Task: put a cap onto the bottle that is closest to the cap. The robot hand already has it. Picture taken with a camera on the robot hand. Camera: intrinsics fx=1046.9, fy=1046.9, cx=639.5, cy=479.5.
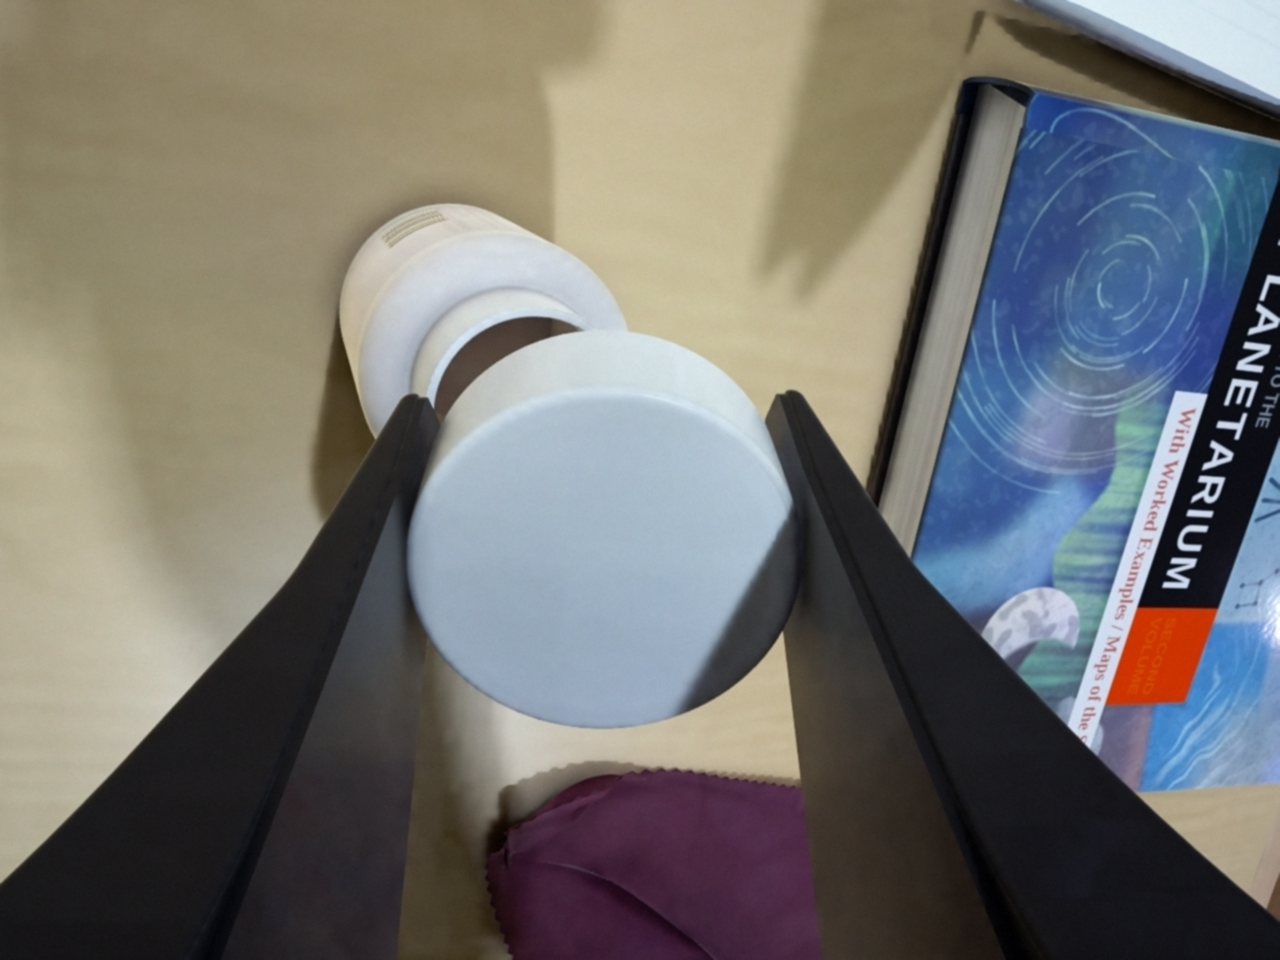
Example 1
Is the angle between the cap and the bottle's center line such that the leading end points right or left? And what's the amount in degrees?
16° right

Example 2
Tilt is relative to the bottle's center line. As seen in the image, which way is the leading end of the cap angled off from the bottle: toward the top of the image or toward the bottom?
top

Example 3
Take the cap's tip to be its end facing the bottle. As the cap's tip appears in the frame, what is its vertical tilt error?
Tip tilted up
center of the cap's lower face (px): (604, 498)
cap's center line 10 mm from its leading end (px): (605, 537)
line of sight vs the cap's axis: 27°
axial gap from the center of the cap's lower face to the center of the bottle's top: 3.97 cm
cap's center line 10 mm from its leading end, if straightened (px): (628, 527)
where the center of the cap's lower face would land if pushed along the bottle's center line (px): (534, 413)
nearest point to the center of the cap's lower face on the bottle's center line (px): (600, 498)
